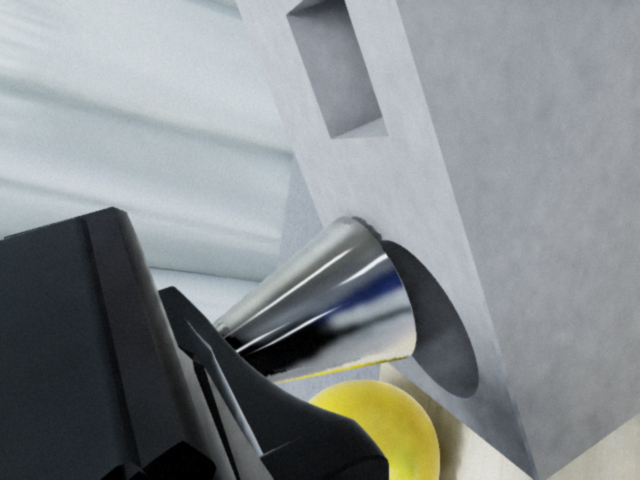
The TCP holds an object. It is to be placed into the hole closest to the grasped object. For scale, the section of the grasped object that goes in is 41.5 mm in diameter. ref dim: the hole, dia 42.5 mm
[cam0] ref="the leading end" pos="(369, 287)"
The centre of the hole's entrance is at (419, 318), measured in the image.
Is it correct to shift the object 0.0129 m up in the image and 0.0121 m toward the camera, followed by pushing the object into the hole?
Not yet. That move goes the wrong way. Tilt the object's rear end 3.7° away from the camera, pivoting on its leading end. Shift the object 0.0129 m down in the image and 0.0121 m toward the camera. Then push it straight in.
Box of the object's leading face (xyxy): [331, 216, 416, 358]
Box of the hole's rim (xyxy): [371, 240, 478, 398]
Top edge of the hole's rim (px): (376, 243)
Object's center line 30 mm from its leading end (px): (269, 336)
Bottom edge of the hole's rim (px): (464, 398)
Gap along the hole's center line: 0.0034 m
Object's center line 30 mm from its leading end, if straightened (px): (270, 340)
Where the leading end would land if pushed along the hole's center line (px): (380, 282)
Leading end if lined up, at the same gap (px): (407, 325)
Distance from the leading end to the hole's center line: 0.0177 m
